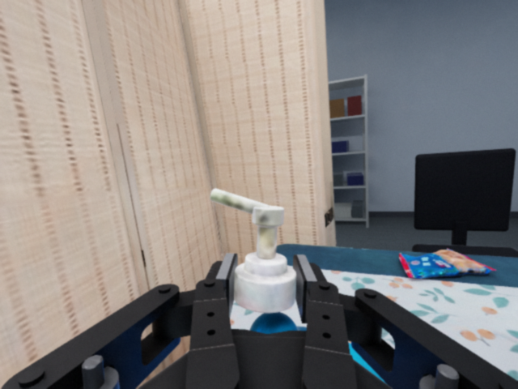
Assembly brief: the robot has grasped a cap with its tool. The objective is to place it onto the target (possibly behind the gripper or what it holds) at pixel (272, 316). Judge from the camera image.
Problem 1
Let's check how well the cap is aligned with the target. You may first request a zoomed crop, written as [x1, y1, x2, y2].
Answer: [220, 210, 340, 330]
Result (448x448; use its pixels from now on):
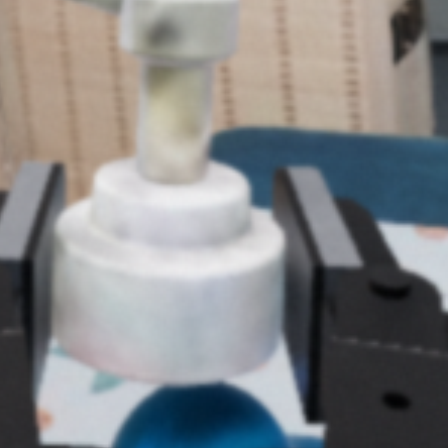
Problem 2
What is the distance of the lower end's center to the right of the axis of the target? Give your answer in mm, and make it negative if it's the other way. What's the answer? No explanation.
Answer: -4
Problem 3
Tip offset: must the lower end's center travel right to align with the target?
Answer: Yes
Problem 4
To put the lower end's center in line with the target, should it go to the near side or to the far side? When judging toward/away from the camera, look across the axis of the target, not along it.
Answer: Near side
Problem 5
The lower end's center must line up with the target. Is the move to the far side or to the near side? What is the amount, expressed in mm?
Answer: 6 mm to the near side
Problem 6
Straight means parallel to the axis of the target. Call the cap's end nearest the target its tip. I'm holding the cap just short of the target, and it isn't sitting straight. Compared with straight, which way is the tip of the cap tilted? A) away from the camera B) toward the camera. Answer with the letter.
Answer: B
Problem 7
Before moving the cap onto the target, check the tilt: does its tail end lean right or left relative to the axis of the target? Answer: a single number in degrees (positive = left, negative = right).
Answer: -7.8
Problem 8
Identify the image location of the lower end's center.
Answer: (165, 327)
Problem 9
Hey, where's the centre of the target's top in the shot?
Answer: (194, 398)
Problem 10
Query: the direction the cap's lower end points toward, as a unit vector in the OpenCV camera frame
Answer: [-0.05, 1.00, 0.06]
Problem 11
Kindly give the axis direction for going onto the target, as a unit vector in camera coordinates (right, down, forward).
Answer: [0.09, 0.98, 0.18]
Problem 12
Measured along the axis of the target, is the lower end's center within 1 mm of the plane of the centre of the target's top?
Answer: No
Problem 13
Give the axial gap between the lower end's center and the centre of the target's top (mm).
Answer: 9
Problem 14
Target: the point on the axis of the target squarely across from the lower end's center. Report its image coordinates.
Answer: (190, 347)
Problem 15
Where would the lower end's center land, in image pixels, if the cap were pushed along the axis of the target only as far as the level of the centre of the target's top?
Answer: (169, 376)
